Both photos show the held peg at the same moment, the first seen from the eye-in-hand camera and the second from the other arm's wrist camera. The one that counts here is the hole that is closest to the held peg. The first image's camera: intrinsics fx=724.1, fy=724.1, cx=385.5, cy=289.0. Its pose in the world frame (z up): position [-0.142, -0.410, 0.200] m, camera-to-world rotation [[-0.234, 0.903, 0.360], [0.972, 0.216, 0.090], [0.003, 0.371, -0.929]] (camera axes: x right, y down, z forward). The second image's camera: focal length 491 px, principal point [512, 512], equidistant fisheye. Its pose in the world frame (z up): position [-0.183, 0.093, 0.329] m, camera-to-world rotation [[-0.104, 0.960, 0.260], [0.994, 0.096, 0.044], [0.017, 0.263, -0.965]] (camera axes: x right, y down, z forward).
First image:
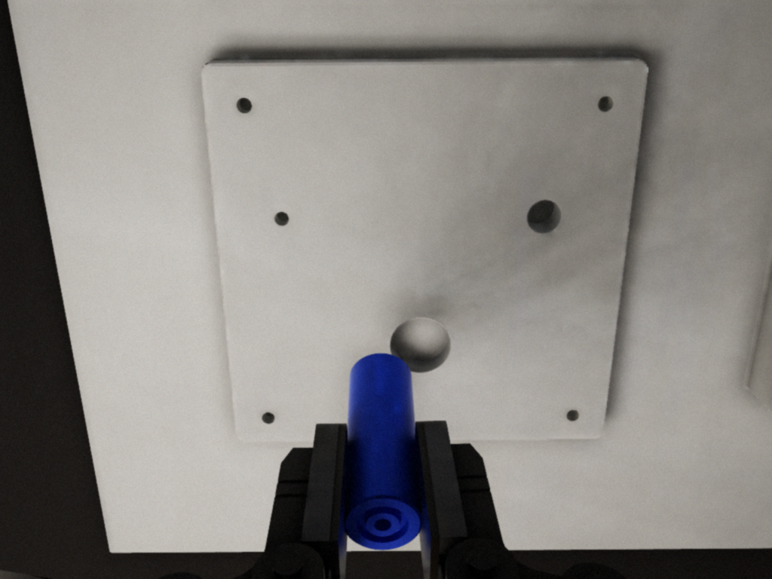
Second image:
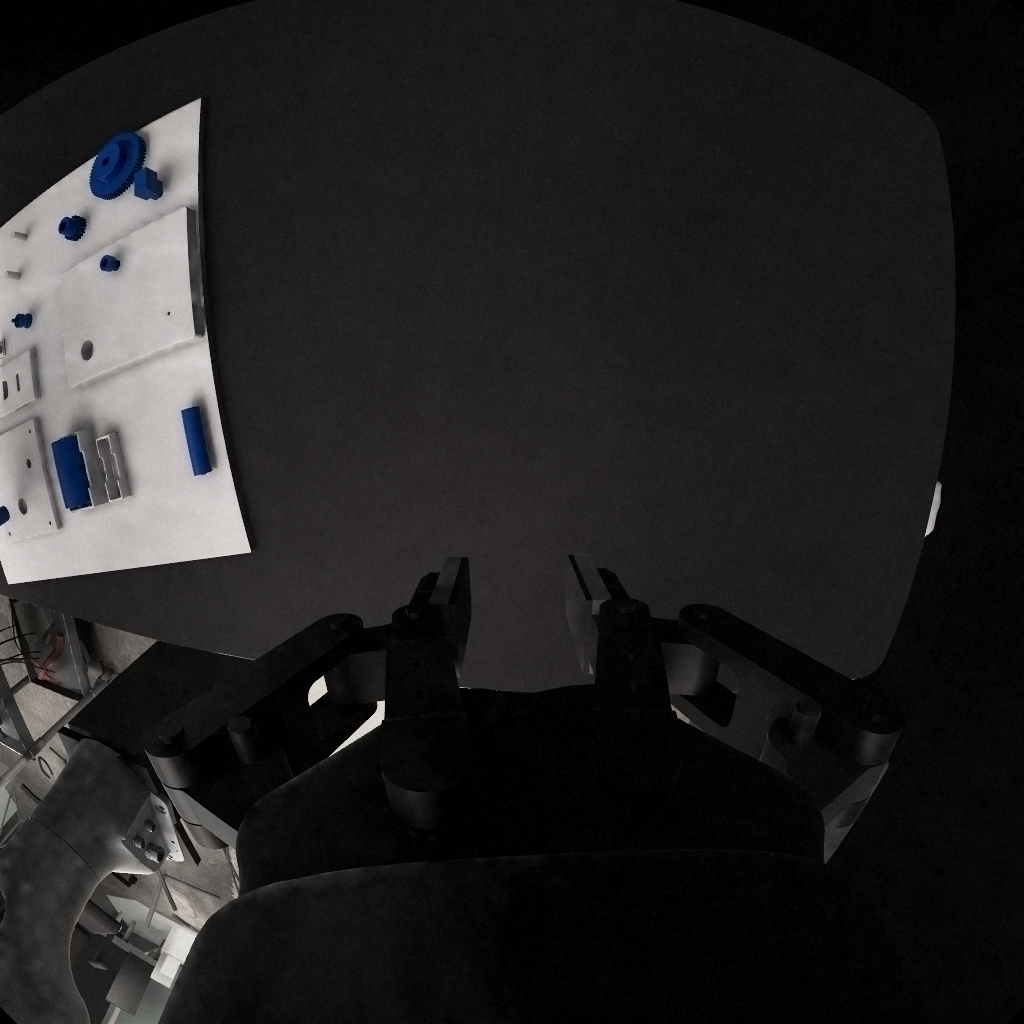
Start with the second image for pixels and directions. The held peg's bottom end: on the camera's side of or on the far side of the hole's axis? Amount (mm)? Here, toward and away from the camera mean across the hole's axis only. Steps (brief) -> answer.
The second image: leading end at [5, 513], hole at [22, 506]
The first image: leading end at [380, 377], hole at [420, 345]
Let g be the gap along the axis, d the offset away from the second image's camera, and s the offset downward in the second image
s ≈ 0.2 mm
In the second image it looks 21.0 mm out along the axis: 0.84 g + 0.54 d = 21.0
In the first image it looks -11.3 mm across the axis (right is positive): -1.0 d - 0.09 s = -11.3
Solving: g = 17.7 mm, d = 11.3 mm
Answer: 11.3 mm to the far side
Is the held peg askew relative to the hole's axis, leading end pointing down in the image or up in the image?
up
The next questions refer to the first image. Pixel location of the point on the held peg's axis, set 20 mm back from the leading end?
[381, 429]
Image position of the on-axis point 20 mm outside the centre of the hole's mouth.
[424, 379]
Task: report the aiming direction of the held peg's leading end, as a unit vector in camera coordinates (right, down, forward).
[-0.02, -0.52, 0.86]
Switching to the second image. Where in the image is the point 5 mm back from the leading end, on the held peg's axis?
[2, 515]
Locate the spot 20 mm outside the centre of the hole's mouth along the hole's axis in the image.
[8, 511]
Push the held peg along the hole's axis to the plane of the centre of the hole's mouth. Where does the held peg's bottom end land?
[17, 508]
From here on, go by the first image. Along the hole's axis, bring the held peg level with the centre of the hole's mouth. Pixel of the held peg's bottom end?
[380, 347]
